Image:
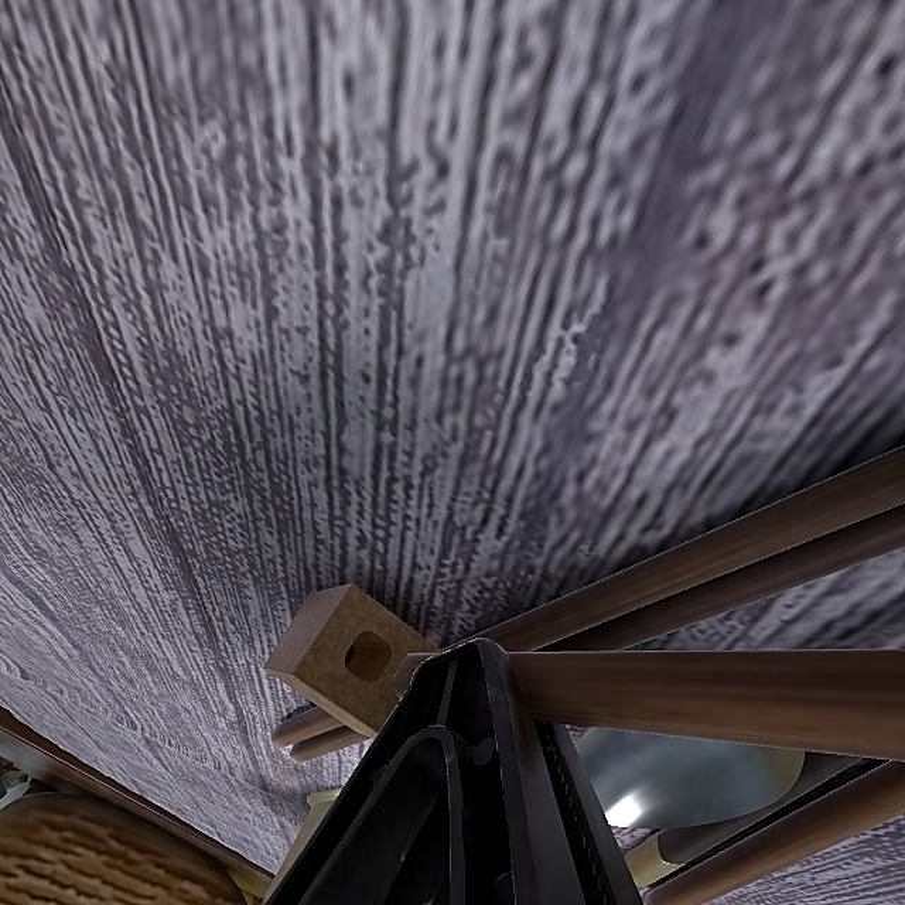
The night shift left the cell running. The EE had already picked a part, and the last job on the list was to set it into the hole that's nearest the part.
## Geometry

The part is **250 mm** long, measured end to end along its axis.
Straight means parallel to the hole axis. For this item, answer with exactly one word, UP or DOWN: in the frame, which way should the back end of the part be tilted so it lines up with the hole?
DOWN
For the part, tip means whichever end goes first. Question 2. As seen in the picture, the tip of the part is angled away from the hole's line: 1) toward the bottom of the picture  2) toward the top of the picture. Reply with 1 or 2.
1
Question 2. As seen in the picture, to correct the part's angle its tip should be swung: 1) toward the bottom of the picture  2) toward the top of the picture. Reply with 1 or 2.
2
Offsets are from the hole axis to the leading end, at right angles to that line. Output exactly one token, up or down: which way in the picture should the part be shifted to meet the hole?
up
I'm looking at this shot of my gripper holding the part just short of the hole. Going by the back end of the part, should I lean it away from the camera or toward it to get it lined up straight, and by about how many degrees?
Toward the camera, 11.5°
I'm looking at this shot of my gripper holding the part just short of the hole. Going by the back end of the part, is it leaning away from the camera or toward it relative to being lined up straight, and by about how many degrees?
Away from the camera, 11.5°
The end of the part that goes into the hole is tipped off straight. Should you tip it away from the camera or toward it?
away
